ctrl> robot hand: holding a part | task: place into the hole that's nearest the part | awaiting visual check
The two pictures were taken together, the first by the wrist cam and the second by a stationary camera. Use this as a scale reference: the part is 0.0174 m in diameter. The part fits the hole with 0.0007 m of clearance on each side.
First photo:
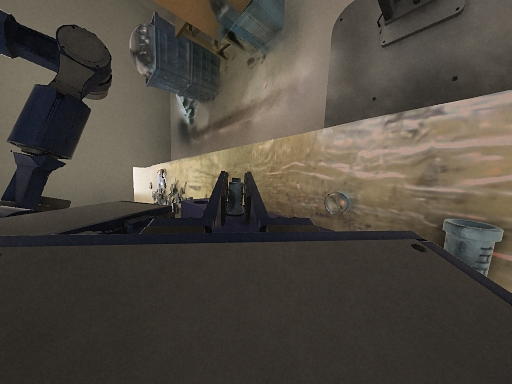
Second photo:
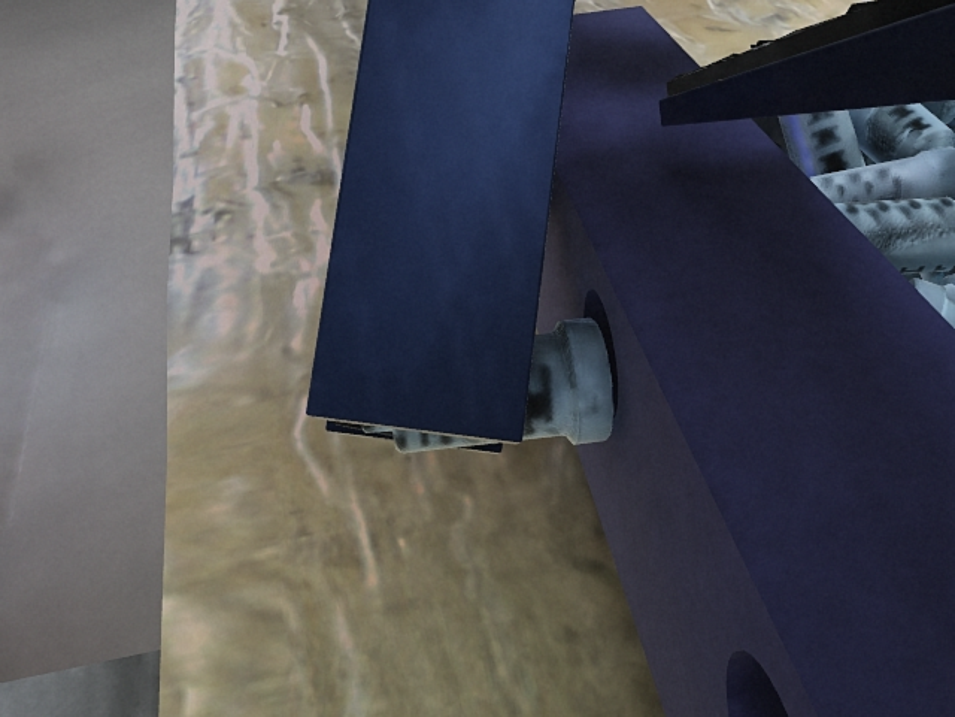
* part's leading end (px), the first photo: [234, 211]
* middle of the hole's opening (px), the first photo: [234, 213]
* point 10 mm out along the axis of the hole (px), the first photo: [235, 203]
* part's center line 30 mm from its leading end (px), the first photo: [236, 181]
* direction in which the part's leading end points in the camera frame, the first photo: [-0.08, 0.98, 0.18]
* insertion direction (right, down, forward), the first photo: [-0.07, 0.99, 0.14]
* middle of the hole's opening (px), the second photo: [599, 354]
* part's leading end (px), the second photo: [598, 378]
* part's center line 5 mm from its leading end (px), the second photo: [564, 383]
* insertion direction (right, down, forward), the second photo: [0.99, -0.15, 0.07]
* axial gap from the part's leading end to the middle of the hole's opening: 0.7 mm
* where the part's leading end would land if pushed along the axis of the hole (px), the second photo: [604, 378]
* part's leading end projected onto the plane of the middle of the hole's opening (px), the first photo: [234, 212]

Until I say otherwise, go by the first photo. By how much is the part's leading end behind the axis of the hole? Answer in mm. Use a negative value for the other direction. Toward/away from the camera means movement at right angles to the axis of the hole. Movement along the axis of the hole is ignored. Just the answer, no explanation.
+3.4

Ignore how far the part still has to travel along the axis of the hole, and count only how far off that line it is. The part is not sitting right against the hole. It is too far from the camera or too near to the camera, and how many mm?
Too far from the camera, by 3.4 mm.

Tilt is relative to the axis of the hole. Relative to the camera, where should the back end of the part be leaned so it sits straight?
Away from the camera

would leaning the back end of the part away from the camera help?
yes
